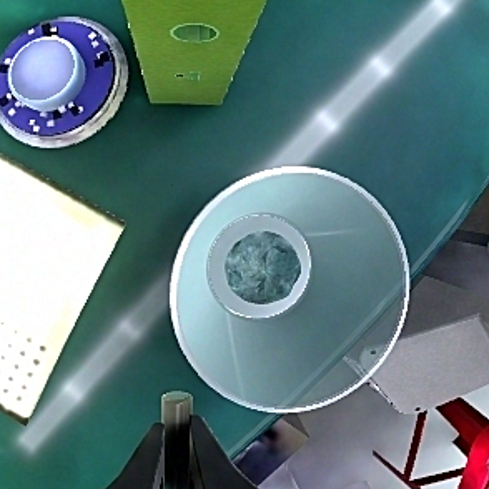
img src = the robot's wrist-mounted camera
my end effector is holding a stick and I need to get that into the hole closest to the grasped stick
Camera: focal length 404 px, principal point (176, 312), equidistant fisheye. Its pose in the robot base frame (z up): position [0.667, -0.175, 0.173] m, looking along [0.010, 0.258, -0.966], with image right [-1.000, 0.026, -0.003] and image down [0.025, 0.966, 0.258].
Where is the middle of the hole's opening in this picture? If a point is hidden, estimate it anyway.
(194, 33)
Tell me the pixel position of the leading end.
(177, 395)
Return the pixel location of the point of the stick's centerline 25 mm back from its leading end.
(176, 474)
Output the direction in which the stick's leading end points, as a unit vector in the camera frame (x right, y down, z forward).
[0.01, -0.99, -0.14]
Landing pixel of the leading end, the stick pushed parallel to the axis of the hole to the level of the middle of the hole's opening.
(185, 32)
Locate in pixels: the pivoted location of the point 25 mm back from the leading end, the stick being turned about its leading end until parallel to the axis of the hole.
(175, 468)
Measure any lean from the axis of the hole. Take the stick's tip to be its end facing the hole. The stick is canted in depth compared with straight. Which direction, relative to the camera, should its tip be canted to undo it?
Toward the camera
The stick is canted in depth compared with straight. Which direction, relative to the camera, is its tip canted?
Away from the camera
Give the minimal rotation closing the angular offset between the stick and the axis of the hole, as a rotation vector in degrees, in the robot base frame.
[-7, 0, -1]
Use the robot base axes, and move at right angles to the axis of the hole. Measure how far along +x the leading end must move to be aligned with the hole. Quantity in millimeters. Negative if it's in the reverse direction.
-2.3
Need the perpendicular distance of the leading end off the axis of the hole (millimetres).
2.3 mm
